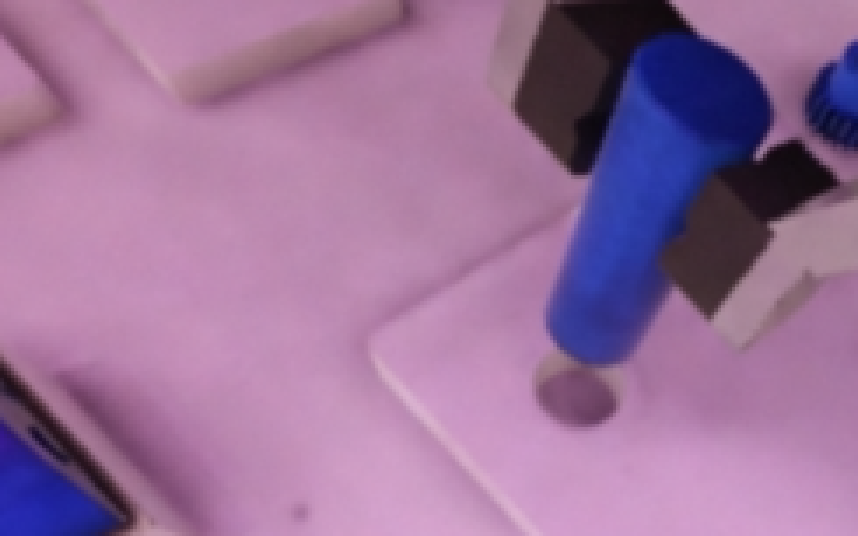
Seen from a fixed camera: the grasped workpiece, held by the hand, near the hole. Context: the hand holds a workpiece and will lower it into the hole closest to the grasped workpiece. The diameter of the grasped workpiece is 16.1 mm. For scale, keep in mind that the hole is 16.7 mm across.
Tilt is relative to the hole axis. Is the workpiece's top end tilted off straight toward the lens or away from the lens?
Away from the lens, 8 degrees.
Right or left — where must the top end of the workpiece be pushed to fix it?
It must be pushed to the left.
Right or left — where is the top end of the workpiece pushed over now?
It is pushed over to the right.
